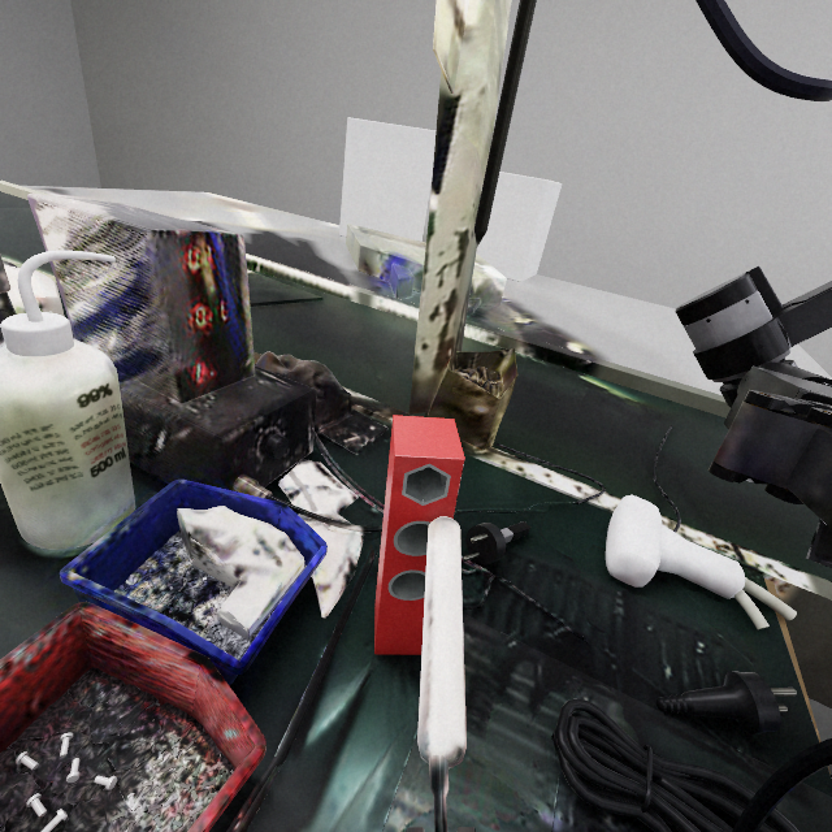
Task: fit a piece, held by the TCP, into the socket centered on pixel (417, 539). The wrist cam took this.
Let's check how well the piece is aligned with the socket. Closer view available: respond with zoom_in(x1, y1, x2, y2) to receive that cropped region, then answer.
zoom_in(370, 450, 550, 630)
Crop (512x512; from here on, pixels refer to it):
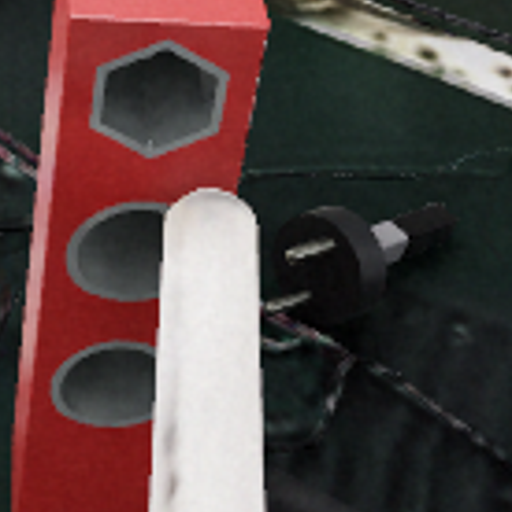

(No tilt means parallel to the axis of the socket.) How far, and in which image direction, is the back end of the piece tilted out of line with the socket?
7° to the left

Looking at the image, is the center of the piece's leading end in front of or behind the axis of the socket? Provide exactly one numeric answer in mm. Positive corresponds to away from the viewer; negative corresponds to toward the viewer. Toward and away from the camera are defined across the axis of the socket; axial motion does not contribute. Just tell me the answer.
-8.4

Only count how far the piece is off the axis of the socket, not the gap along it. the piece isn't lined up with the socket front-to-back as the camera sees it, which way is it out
forward, toward the camera

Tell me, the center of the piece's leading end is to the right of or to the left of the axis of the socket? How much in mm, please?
14.8 mm right

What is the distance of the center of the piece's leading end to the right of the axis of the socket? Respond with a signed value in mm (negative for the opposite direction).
14.8
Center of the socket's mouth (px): (135, 254)
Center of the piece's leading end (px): (210, 213)
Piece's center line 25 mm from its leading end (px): (209, 320)
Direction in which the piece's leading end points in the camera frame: [0.05, -0.52, 0.85]
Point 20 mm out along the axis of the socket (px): (143, 337)
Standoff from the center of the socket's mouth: 0.6 mm
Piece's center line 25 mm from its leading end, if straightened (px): (227, 318)
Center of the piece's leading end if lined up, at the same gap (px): (135, 256)
